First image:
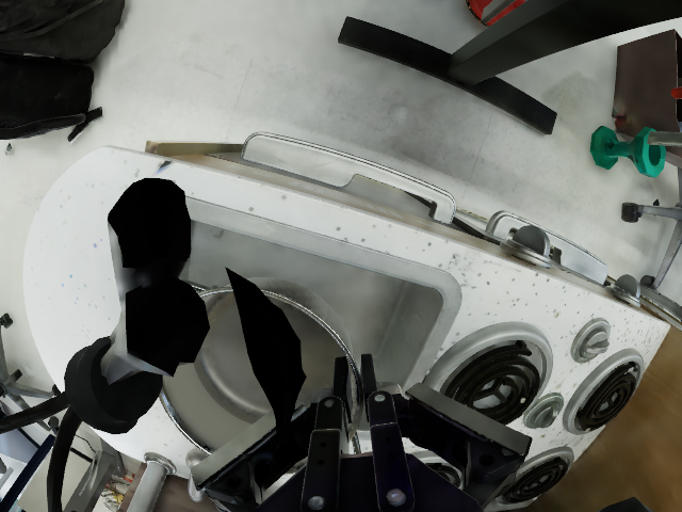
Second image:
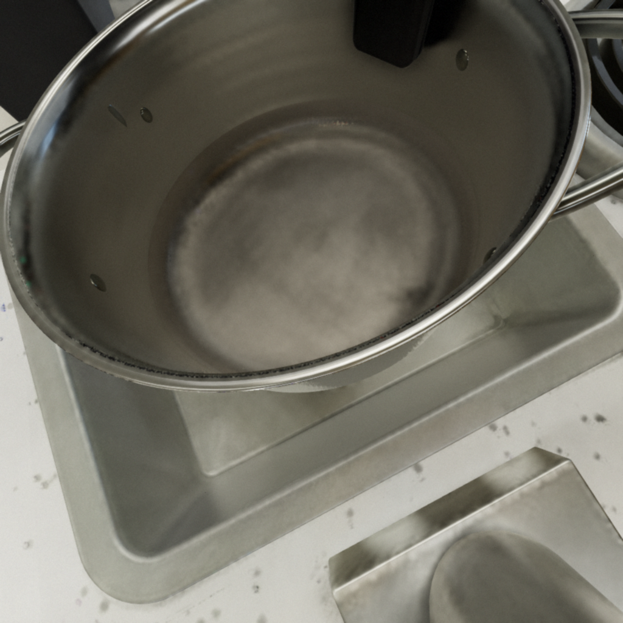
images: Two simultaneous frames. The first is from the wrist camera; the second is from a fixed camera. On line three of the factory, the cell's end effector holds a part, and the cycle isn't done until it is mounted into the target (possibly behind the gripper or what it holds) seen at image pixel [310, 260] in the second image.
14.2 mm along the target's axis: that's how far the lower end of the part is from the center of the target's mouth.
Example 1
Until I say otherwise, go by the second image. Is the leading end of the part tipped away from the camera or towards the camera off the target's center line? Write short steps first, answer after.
Leading end at (306, 243)
50 mm back along its center line: (266, 138)
If it were straight, that would be at (298, 153)
The difference has a component of 21.2 px away from the camera
At about 3.34 px/mm, that's 21.2 / 3.34 = 6.3 mm
Its tail end leans asin(6.3 / 50) = 7° that way, so its leading end points towards the camera
=> Towards
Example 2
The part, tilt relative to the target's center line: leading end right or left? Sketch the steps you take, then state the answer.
Leading end at (306, 243)
50 mm back along its center line: (266, 138)
If it were straight, that would be at (298, 153)
The difference has a component of 30.9 px left
At about 3.96 px/mm, that's 30.9 / 3.96 = 7.8 mm
Its tail end leans asin(7.8 / 50) = 9° that way, so its leading end points right
=> Right
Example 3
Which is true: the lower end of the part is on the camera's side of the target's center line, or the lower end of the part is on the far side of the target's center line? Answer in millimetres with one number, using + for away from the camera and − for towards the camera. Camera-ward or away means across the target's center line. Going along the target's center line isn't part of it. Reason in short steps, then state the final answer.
The second image: leading end at (306, 243), target at (310, 260)
The first image: leading end at (272, 353), target at (275, 344)
Let g be the gap along the axis, d the offset away from the second image's camera, and s the offset to the right in the second image
s ≈ -0.8 mm
In the second image it looks 6.6 mm out along the axis: 0.39 g + 0.92 d + 0.01 s = 6.6
In the first image it looks 7.3 mm out along the axis: 0.59 g - 0.76 d + 0.28 s = 7.3
Solving: g = 14.2 mm, d = 1.1 mm
=> +1.1
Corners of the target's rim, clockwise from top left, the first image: (152, 208), (449, 292), (376, 434), (147, 372)
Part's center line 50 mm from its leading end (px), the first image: (253, 387)
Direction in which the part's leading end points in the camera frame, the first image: [0.03, -0.13, 0.99]
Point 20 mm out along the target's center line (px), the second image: (308, 239)
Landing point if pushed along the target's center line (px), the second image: (308, 257)
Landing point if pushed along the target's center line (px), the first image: (275, 342)
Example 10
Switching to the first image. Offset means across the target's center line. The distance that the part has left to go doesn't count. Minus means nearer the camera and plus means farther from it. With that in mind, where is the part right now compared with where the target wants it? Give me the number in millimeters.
-1.3 mm
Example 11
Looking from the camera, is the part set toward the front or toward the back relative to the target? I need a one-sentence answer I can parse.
It is set toward the front.
